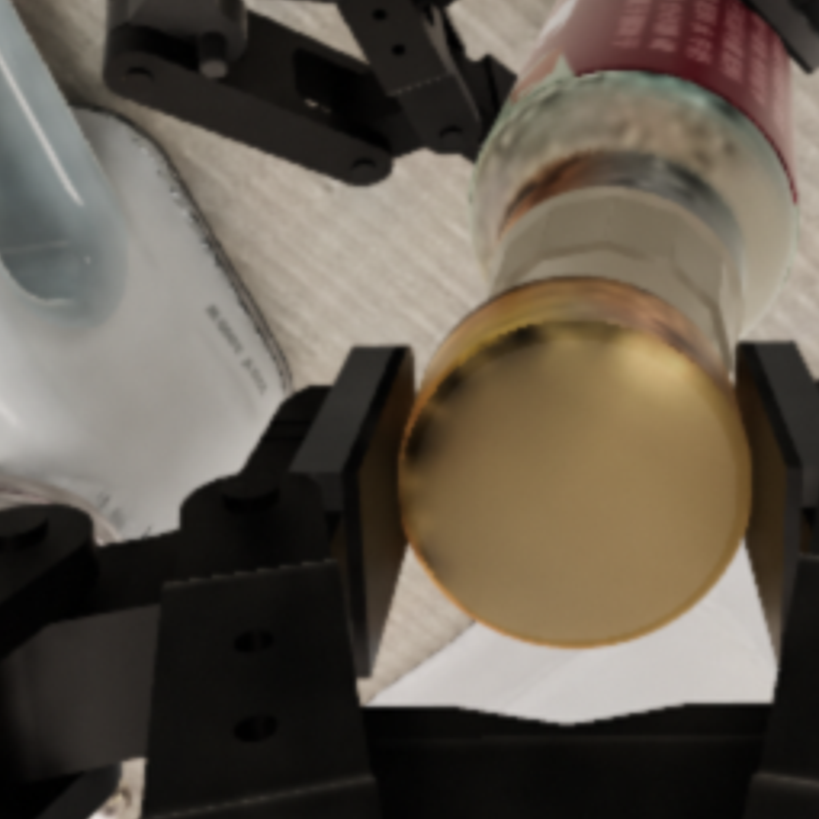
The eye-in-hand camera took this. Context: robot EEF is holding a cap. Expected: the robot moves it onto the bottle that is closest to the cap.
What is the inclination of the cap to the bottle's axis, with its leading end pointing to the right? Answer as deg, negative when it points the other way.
-4

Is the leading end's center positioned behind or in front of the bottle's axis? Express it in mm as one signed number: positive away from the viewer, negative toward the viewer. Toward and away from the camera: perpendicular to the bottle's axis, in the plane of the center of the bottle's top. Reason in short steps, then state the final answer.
Leading end at [576, 429], bottle at [602, 354]
Gap along the axis ≈ 14.6 mm
Pushed straight on, it lands at [589, 366]
Its miss has a component of 13.9 px away from the viewer
Scale that way ≈ 6.18 px/mm
Offset = 13.9 / 6.18 = 2.2 mm
Answer: 2.2

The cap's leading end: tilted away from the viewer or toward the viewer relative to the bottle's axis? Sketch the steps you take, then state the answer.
Leading end at [576, 429]
10 mm back along its center line: [575, 462]
If it were straight, that would be at [565, 480]
The difference has a component of 17.2 px toward the viewer
At about 6.72 px/mm, that's 17.2 / 6.72 = 2.6 mm
Its tail end leans asin(2.6 / 10) = 15° that way, so its leading end points away from the viewer
Answer: Away

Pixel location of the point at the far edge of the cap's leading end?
[550, 575]

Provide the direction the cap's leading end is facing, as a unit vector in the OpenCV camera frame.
[0.00, -0.22, 0.98]

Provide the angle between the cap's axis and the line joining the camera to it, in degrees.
22

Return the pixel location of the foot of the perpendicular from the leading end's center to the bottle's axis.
[590, 417]
